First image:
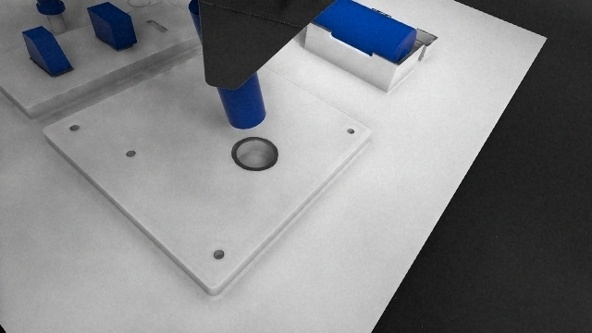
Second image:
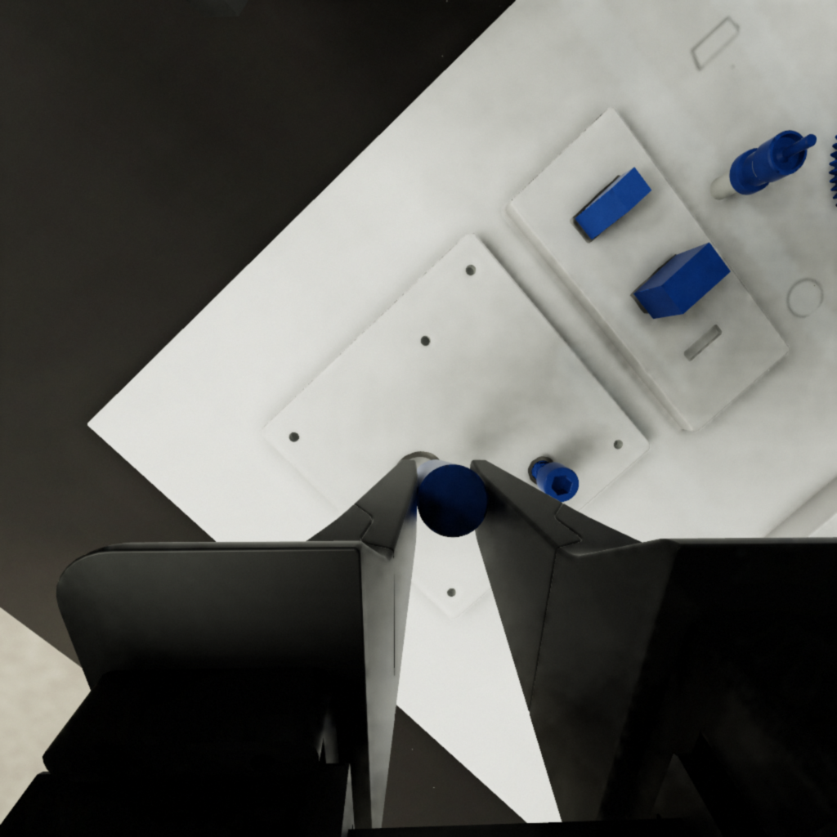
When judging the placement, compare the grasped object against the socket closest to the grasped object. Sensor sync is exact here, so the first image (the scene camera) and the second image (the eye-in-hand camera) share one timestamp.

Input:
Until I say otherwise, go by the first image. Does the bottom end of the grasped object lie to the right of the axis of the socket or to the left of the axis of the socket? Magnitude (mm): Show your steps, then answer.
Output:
Leading end at (247,116), socket at (255,153)
Gap along the axis ≈ 18.5 mm
Pushed straight in, it lands at (246,146)
Its miss has a component of 9.3 px left
Scale that way ≈ 2.2 px/mm
Offset = 9.3 / 2.2 = 4.2 mm
So: left, 4.2 mm
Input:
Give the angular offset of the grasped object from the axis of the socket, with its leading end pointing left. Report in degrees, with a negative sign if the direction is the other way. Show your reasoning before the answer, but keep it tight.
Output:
Leading end at (247,116)
10 mm back along its center line: (241,97)
If it were straight, that would be at (247,97)
The difference has a component of 5.6 px left
At about 2.55 px/mm, that's 5.6 / 2.55 = 2.2 mm
Its tail end leans asin(2.2 / 10) = 13° that way, so its leading end points right
So: -13
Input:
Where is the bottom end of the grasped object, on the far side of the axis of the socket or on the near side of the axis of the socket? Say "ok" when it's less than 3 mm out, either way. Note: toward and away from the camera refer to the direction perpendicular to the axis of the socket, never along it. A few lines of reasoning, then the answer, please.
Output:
The first image: leading end at (247,116), socket at (255,153)
The second image: leading end at (435,483), socket at (419,478)
Let g be the gap along the axis, d the offset away from the first image's camera, and s the offset to the right in the first image
s ≈ -4.2 mm
In the first image it looks 15.4 mm out along the axis: 0.67 g + 0.74 d + 0.01 s = 15.4
In the second image it looks 5.1 mm across the axis (right is positive): 0.96 d - 0.28 s = 5.1
Solving: g = 18.5 mm, d = 4.1 mm
So: far side
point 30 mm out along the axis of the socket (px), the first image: (258,101)
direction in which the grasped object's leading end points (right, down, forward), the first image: [0.10, 0.61, 0.79]
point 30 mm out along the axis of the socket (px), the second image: (425,505)
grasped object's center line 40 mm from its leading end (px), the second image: (448,496)
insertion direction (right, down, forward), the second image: [-0.05, -0.14, 0.99]
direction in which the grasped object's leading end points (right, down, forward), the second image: [-0.04, 0.08, 1.00]
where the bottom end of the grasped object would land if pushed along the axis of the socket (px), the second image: (431,468)
